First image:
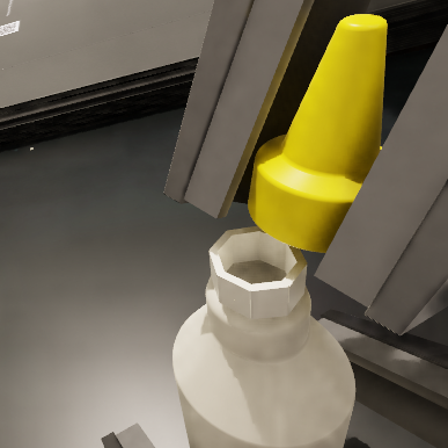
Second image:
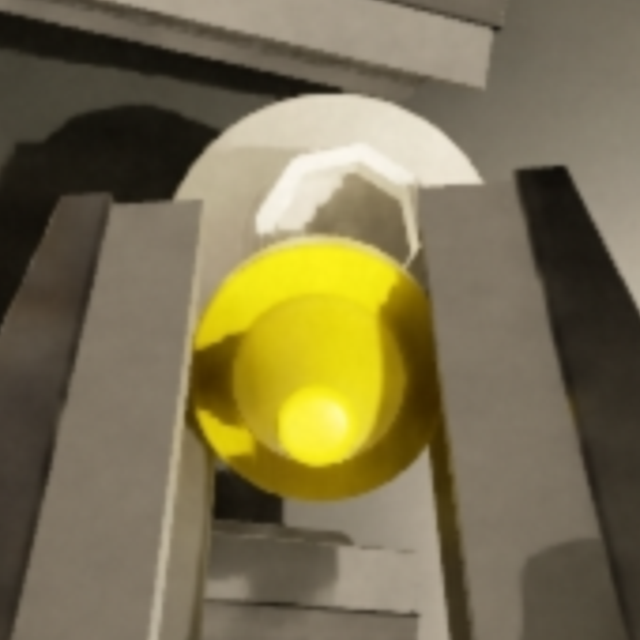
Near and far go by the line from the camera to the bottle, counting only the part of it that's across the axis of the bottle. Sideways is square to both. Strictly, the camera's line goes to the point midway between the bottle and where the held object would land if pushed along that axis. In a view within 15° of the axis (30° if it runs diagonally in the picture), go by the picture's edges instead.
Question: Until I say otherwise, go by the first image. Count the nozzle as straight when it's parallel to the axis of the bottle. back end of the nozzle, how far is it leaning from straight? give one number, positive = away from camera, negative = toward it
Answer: +5°
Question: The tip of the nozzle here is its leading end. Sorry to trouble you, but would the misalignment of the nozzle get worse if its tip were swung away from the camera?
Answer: No
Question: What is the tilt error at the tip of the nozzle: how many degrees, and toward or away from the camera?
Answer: 5° toward the camera
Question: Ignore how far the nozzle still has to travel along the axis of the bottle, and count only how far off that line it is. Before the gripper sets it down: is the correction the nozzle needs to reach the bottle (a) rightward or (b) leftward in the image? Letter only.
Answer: b
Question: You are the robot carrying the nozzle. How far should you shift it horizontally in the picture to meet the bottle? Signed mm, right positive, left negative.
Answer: -8.1 mm
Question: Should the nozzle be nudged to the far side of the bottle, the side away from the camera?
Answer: No
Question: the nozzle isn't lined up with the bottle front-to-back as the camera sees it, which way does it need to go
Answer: forward, toward the camera
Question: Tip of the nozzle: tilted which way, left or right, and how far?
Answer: 6° to the left
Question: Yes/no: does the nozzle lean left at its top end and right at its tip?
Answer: no
